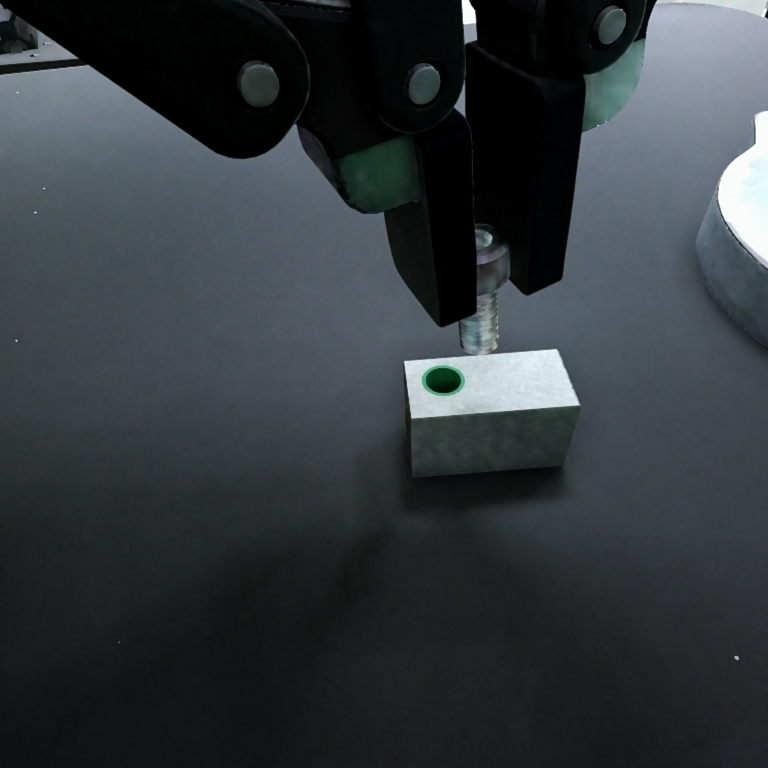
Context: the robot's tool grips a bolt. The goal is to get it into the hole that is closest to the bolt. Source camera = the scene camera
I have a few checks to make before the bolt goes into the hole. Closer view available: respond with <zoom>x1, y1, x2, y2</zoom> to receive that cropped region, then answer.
<zoom>370, 290, 560, 480</zoom>
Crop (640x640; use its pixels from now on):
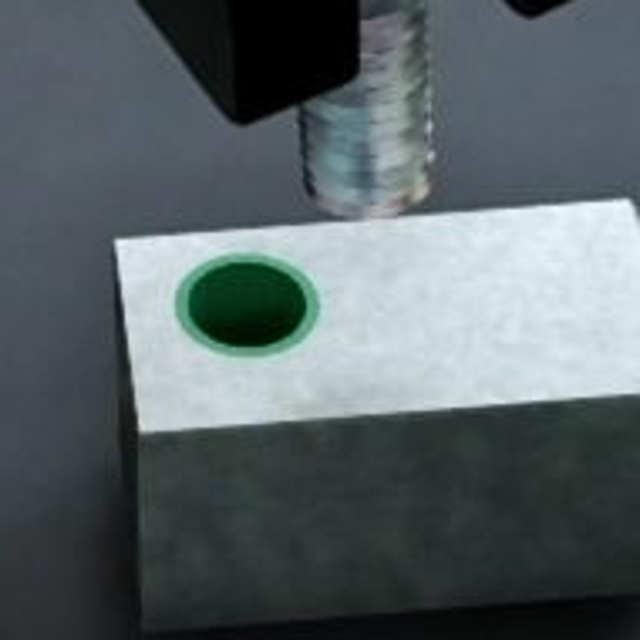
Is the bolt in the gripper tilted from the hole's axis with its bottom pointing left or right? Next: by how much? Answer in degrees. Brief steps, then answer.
Bottom at [368, 175]
10 mm back along its center line: [360, 46]
If it were straight, that would be at [380, 47]
The difference has a component of 20.7 px left
At about 17.48 px/mm, that's 20.7 / 17.48 = 1.2 mm
Its upper end leans asin(1.2 / 10) = 7° that way, so its bottom points right
=> right, 7°
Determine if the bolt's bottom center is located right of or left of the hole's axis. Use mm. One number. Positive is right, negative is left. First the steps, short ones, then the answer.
Bottom at [368, 175], hole at [246, 304]
Gap along the axis ≈ 18.1 mm
Pushed straight in, it lands at [348, 372]
Its miss has a component of 106.1 px right
Scale that way ≈ 14.46 px/mm
Offset = 106.1 / 14.46 = 7.3 mm
=> +7.3
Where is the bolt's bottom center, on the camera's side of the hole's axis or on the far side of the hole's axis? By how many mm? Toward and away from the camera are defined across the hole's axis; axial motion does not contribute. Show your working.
Bottom at [368, 175], hole at [246, 304]
Gap along the axis ≈ 18.1 mm
Pushed straight in, it lands at [348, 372]
Its miss has a component of 60.7 px towards the camera
Scale that way ≈ 10.46 px/mm
Offset = 60.7 / 10.46 = 5.8 mm
=> camera's side, 5.8 mm
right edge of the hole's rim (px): [307, 308]
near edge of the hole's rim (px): [242, 348]
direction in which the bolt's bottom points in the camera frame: [0.16, 0.70, 0.70]
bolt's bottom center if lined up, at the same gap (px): [254, 108]
